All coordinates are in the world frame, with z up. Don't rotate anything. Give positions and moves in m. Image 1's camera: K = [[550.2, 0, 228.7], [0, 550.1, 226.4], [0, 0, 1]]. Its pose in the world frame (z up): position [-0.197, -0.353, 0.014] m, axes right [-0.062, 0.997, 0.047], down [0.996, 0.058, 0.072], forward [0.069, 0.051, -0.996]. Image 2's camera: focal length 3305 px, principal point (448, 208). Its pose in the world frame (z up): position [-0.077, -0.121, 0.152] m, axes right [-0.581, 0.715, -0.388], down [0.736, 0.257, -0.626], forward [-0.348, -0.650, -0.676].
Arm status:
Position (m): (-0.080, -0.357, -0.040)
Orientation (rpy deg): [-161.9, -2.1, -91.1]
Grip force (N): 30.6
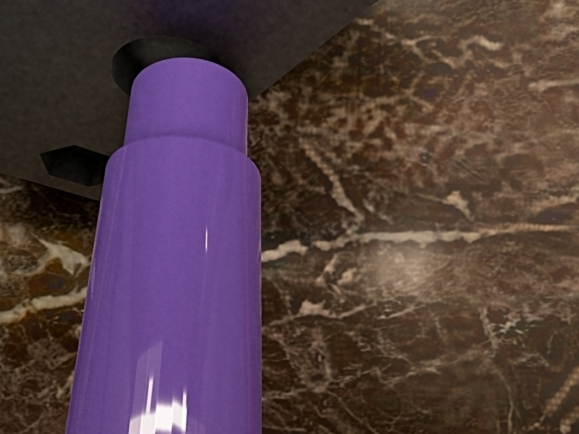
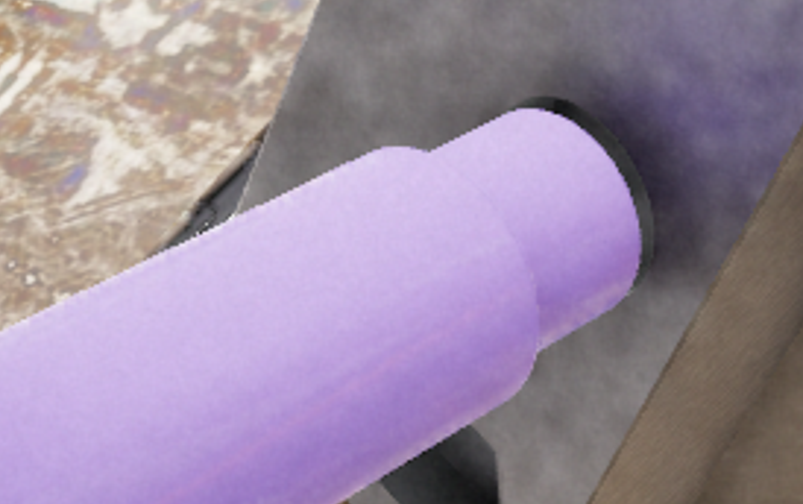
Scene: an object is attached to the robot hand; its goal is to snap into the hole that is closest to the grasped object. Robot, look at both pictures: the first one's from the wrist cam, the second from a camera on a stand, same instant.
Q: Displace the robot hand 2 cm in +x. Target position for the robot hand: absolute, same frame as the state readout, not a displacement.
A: (-0.060, -0.357, -0.040)
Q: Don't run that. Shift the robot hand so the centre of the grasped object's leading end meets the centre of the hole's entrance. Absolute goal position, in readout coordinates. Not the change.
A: (-0.085, -0.362, -0.046)
